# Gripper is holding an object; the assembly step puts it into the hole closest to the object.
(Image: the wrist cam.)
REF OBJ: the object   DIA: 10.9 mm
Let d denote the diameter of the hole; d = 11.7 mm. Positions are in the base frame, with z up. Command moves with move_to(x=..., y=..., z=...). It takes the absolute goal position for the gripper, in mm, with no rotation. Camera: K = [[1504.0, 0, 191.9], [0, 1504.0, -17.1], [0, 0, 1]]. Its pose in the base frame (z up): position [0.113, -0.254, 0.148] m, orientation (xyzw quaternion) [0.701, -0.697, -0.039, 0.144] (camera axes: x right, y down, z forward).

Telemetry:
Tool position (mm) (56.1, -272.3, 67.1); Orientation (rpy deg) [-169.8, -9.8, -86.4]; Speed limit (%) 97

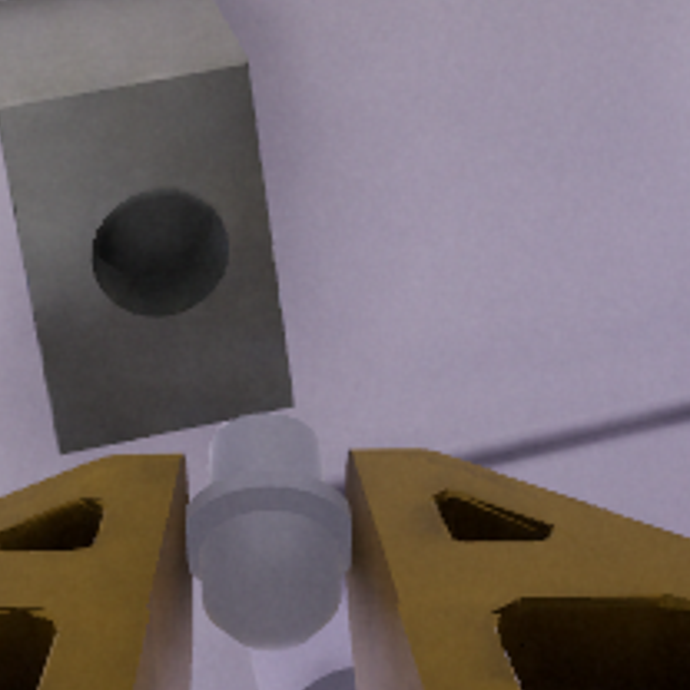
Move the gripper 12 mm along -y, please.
move_to(x=56.1, y=-284.3, z=67.1)
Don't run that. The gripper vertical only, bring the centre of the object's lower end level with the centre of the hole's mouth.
move_to(x=56.1, y=-272.3, z=36.4)
